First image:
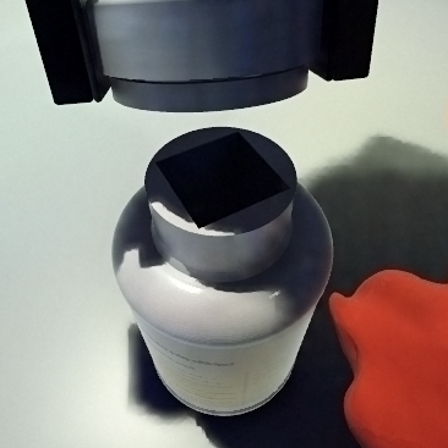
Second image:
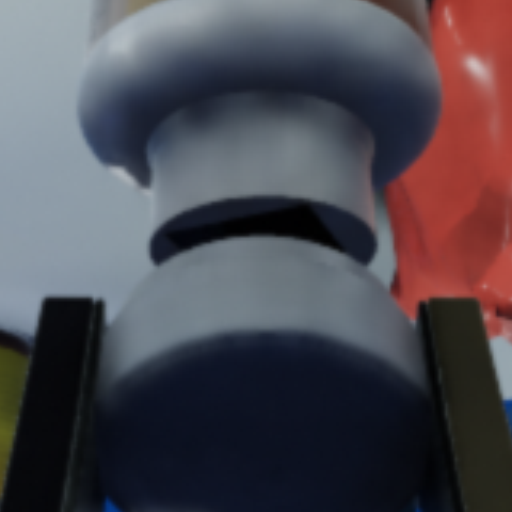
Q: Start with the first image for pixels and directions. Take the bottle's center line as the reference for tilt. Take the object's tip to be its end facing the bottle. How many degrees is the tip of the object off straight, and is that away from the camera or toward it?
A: 21°, toward the camera
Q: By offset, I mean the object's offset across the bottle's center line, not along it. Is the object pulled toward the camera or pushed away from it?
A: pushed
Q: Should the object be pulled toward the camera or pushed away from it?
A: pulled
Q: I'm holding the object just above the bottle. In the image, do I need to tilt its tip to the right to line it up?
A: No
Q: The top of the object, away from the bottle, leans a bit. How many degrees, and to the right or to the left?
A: 2° to the left
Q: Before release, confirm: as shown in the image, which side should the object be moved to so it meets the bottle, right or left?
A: Right
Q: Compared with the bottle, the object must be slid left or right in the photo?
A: Right
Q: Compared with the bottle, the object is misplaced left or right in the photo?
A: Left
